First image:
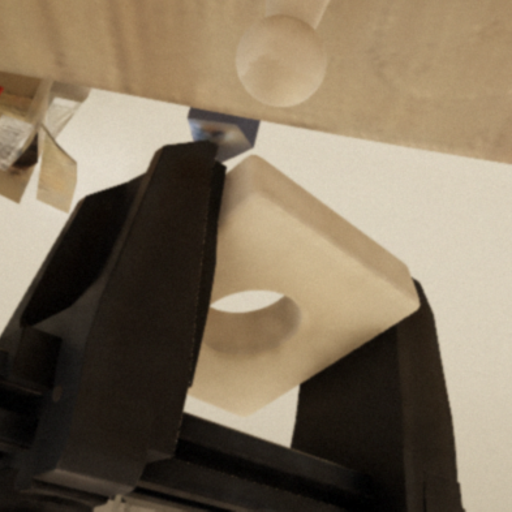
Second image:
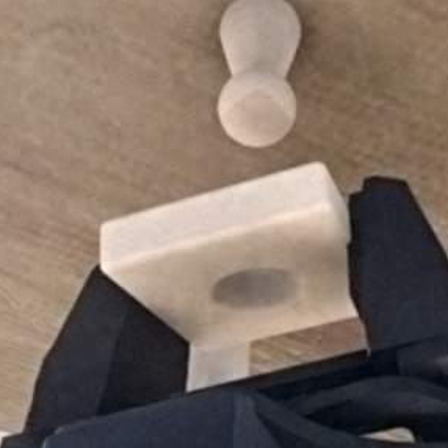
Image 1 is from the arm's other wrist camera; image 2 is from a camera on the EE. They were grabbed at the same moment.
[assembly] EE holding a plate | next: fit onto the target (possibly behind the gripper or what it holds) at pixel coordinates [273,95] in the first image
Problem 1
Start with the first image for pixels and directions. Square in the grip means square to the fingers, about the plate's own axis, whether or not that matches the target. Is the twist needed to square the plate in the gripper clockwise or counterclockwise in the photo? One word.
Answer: counterclockwise
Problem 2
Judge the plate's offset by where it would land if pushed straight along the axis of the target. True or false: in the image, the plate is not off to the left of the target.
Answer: True
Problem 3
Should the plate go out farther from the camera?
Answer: Yes
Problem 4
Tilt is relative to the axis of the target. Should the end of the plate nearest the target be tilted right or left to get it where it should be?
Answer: right
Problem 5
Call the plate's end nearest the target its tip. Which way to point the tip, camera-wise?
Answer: Toward the camera.
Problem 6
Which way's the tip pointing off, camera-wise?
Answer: Away from the camera.
